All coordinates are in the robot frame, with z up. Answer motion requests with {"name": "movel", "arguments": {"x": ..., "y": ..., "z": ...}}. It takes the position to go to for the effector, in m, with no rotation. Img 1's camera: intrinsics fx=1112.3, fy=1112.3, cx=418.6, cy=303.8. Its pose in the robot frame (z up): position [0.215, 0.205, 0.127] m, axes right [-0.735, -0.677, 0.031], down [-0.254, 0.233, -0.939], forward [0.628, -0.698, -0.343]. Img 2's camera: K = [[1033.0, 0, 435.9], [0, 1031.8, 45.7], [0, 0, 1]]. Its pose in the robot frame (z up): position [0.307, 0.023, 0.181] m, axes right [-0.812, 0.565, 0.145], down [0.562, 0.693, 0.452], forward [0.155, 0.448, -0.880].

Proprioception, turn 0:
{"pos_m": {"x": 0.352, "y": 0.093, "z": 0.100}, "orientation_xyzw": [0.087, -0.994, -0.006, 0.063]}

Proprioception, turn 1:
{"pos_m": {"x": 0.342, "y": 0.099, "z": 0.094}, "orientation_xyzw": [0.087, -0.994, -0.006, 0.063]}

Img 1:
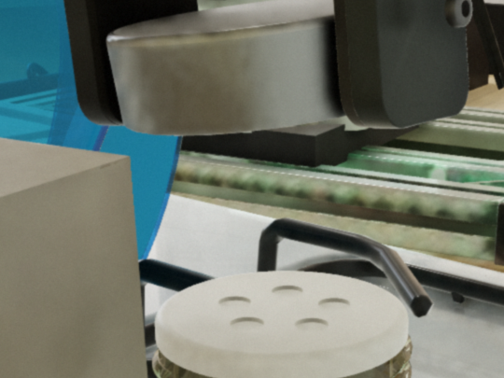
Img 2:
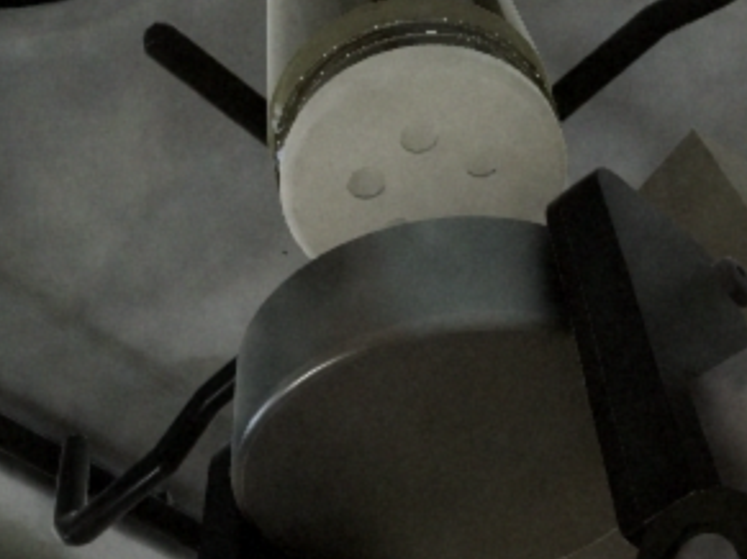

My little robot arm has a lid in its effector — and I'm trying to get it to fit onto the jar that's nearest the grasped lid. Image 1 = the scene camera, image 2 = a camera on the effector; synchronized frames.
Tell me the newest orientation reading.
[0.087, -0.994, -0.006, 0.063]
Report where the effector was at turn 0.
{"x": 0.352, "y": 0.093, "z": 0.100}
